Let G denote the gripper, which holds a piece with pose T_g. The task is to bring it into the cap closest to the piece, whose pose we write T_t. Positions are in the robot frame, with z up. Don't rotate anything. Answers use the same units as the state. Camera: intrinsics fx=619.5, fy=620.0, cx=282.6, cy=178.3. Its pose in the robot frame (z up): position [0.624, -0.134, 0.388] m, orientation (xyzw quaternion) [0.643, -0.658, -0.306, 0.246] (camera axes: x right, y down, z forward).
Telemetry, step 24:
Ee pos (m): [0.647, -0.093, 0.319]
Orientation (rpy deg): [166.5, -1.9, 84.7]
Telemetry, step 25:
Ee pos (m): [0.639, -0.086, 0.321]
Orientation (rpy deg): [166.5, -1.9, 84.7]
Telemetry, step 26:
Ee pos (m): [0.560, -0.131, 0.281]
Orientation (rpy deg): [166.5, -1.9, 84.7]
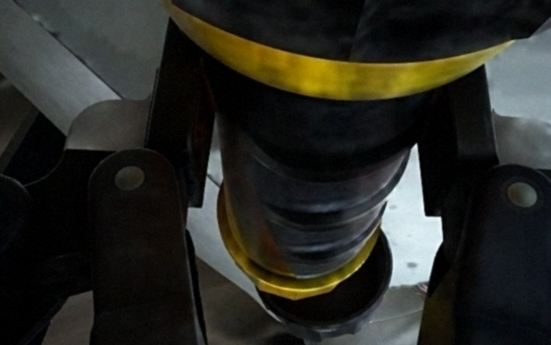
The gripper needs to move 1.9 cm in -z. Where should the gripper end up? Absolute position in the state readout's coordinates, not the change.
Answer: [0.560, -0.131, 0.262]

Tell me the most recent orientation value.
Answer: [166.5, -1.9, 84.7]
